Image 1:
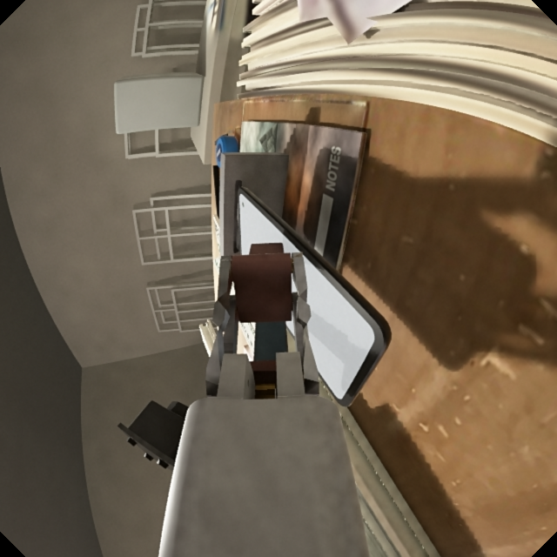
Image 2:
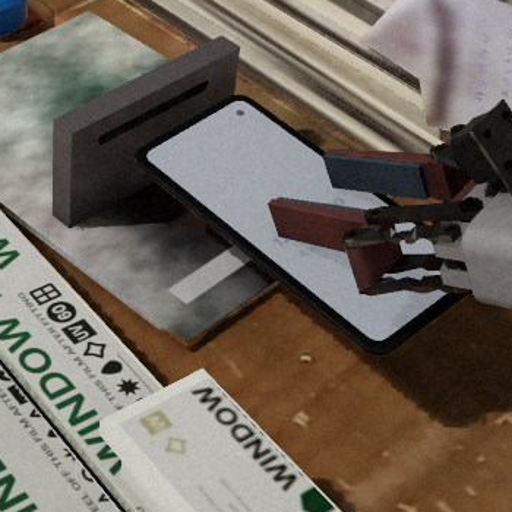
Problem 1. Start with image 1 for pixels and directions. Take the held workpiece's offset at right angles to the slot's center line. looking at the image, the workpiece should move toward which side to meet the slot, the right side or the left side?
the right side

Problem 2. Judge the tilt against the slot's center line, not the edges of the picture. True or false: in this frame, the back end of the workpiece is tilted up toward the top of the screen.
False

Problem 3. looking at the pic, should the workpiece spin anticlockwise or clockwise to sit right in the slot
clockwise

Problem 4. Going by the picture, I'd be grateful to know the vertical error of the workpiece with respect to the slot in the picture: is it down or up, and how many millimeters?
Up, 3 mm
